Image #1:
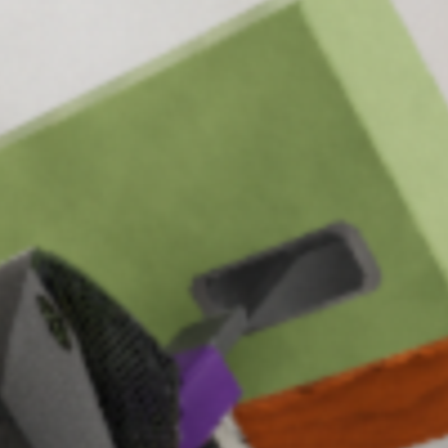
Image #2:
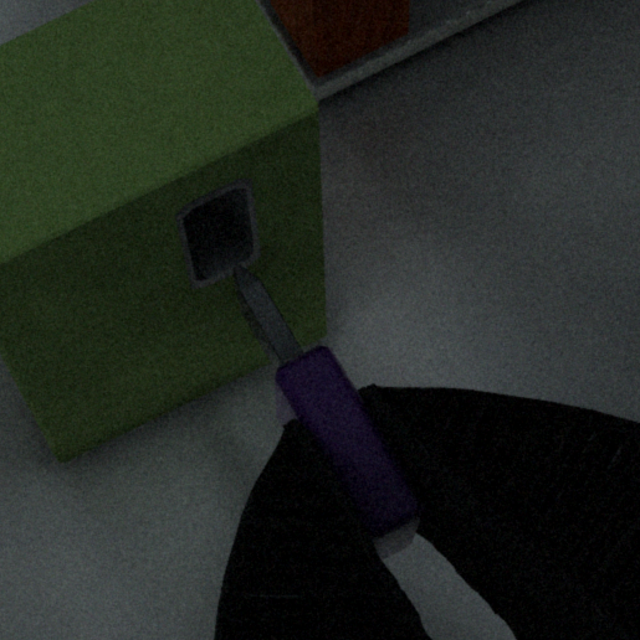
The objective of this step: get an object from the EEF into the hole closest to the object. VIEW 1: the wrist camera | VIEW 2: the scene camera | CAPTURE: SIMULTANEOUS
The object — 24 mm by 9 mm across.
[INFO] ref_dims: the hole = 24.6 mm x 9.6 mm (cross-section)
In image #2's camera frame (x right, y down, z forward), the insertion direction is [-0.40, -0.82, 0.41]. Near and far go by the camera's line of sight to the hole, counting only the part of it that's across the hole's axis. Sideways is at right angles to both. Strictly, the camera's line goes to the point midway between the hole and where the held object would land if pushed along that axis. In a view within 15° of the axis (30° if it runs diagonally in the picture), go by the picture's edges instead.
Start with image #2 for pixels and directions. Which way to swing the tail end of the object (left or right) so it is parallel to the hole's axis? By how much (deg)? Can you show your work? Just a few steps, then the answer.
Leading end at [236, 273]
30 mm back along its center line: [341, 448]
If it were straight, that would be at [334, 448]
The difference has a component of 5.9 px right
At about 7.21 px/mm, that's 5.9 / 7.21 = 0.8 mm
Its tail end leans asin(0.8 / 30) = 2° that way, so its leading end points left
Answer: left, 2°
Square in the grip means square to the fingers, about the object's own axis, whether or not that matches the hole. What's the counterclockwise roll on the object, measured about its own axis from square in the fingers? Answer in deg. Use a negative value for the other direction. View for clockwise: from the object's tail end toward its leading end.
1
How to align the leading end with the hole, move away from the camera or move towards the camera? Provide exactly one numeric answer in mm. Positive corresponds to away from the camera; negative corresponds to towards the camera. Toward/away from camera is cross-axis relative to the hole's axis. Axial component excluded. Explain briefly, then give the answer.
Image #2: leading end at [236, 273], hole at [220, 236]
Image #1: leading end at [225, 315], hole at [282, 283]
Let g be the gap along the axis, d the offset away from image #2's camera, and s the offset to the right in image #2
s ≈ -0.5 mm
In image #2 it looks 6.0 mm out along the axis: 0.92 g + 0.4 d = 6.0
In image #1 it looks 8.6 mm out along the axis: 0.58 g + 0.77 d + 0.28 s = 8.6
Solving: g = 2.4 mm, d = 9.6 mm
Answer: -9.6
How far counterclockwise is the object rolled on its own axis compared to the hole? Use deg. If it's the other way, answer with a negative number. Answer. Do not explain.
1
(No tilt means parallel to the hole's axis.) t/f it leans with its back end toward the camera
false
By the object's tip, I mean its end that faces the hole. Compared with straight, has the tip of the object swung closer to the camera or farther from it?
closer
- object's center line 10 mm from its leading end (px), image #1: [194, 352]
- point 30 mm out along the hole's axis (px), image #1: [194, 393]
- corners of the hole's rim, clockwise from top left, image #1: [199, 281], [339, 227], [371, 285], [230, 334]
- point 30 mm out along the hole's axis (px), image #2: [319, 415]
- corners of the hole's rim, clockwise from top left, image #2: [181, 214], [245, 183], [254, 256], [196, 284]
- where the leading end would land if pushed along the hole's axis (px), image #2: [229, 260]
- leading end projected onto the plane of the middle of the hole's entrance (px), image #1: [232, 307]
